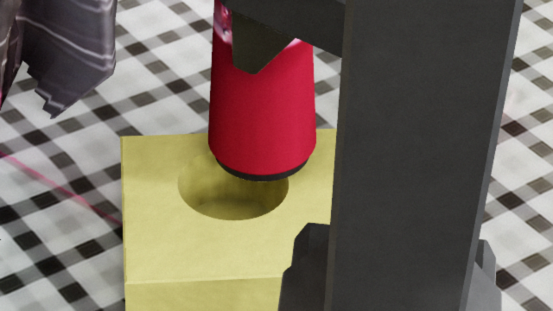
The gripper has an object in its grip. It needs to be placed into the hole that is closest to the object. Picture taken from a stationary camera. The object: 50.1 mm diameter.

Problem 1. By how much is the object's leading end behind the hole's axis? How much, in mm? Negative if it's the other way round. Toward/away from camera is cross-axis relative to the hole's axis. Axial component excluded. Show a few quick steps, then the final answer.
Lower end at (262, 152), hole at (233, 183)
Gap along the axis ≈ 2.6 mm
Pushed straight in, it lands at (262, 156)
Its miss has a component of 27.7 px away from the viewer
Scale that way ≈ 1.39 px/mm
Offset = 27.7 / 1.39 = 19.9 mm
Answer: 19.9
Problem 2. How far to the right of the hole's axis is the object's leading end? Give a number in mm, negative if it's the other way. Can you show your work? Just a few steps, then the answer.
Lower end at (262, 152), hole at (233, 183)
Gap along the axis ≈ 2.6 mm
Pushed straight in, it lands at (262, 156)
Its miss has a component of 28.0 px to the right
Scale that way ≈ 2.16 px/mm
Offset = 28.0 / 2.16 = 13.0 mm
Answer: 13.0
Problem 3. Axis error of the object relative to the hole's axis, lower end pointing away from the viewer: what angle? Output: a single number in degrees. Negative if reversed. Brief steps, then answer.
Lower end at (262, 152)
30 mm back along its center line: (262, 101)
If it were straight, that would be at (263, 100)
The difference has a component of 0.2 px toward the viewer
At about 1.34 px/mm, that's 0.2 / 1.34 = 0.1 mm
Its back end leans asin(0.1 / 30) = 0° that way
Answer: 0
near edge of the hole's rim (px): (231, 220)
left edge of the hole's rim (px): (177, 181)
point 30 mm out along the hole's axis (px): (234, 132)
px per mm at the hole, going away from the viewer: 1.4
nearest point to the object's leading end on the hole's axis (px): (233, 179)
